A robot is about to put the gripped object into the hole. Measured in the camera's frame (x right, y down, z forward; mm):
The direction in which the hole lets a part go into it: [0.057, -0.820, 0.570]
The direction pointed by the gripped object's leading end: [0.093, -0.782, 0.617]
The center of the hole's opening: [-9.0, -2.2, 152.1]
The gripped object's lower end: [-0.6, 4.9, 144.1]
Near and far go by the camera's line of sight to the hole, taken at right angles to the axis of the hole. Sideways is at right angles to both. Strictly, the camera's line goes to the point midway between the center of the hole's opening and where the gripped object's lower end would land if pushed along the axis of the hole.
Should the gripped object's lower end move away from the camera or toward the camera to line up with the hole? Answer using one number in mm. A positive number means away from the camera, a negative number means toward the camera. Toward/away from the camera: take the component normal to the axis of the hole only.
3.2
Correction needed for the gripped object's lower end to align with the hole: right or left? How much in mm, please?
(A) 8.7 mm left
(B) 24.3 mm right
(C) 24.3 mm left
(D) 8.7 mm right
A
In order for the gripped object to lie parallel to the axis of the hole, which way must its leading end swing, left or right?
left
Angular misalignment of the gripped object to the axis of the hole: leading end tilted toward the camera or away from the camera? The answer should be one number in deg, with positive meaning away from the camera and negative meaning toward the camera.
3
